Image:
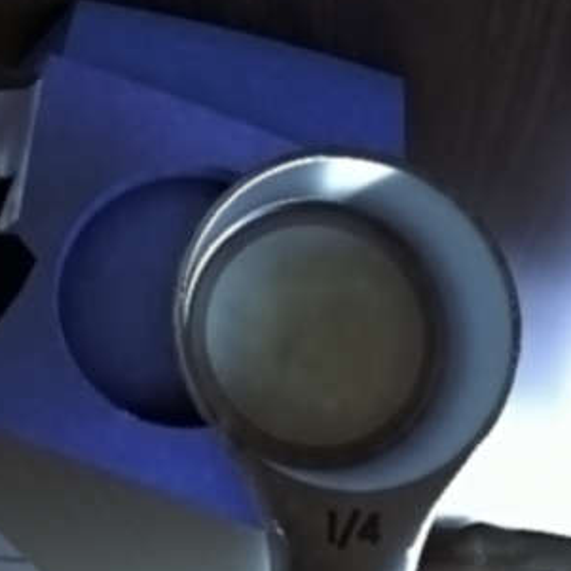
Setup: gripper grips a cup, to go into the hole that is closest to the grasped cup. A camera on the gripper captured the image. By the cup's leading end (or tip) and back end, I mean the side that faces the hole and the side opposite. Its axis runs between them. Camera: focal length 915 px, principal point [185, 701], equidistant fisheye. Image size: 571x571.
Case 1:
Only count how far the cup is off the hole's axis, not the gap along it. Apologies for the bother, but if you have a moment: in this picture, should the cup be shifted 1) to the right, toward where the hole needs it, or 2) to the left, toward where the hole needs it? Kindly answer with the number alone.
2
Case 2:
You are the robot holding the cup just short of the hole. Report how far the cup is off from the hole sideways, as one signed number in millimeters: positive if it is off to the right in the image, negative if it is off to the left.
+22.0 mm
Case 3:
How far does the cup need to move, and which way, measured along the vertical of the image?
8.9 mm toward the top
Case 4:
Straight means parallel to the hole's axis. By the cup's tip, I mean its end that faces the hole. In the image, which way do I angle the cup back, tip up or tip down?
Tip up
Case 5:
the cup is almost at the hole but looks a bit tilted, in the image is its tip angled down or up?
its tip is angled down.
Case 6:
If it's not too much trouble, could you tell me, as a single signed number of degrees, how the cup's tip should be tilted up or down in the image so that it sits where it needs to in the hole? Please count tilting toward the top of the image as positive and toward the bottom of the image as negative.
+2°
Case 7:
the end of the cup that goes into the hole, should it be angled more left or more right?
right
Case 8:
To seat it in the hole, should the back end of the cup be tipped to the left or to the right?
left
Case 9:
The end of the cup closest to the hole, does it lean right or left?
It leans left.
